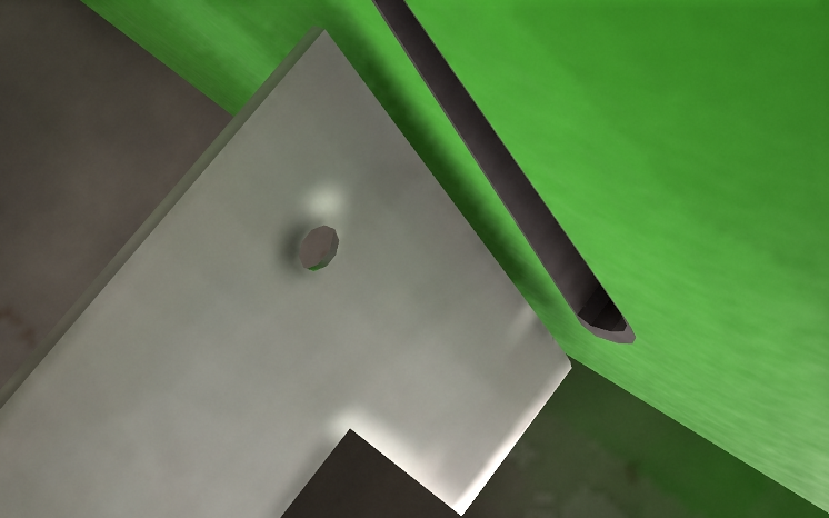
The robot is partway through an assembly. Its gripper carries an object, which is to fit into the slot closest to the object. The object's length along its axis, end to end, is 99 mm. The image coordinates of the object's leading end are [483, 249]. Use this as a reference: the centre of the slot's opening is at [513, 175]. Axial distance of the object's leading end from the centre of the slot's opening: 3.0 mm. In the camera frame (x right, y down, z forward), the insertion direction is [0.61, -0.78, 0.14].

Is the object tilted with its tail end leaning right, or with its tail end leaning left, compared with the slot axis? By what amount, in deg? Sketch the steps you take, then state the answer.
Leading end at [483, 249]
20 mm back along its center line: [326, 451]
If it were straight, that would be at [328, 452]
The difference has a component of 2.5 px left
At about 13.08 px/mm, that's 2.5 / 13.08 = 0.2 mm
Its tail end leans asin(0.2 / 20) = 1° that way, so its leading end points right
=> Left, 1 degree
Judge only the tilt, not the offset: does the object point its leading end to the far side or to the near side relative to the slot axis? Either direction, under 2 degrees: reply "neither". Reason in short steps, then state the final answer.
If it were straight, the object would be seen about 78° from end-on
It's seen about 77° from end-on
Its tail end leans 78 - 77 = 1° to the near side, so its leading end points to the far side
=> neither
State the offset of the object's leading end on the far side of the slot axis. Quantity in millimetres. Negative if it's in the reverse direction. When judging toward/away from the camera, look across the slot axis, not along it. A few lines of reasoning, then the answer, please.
Leading end at [483, 249], slot at [513, 175]
Gap along the axis ≈ 3.0 mm
Pushed straight in, it lands at [505, 220]
Its miss has a component of 40.8 px to the far side
Scale that way ≈ 3.52 px/mm
Offset = 40.8 / 3.52 = 11.6 mm
=> 11.6
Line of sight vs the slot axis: 74 degrees
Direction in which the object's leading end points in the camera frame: [0.62, -0.77, 0.16]
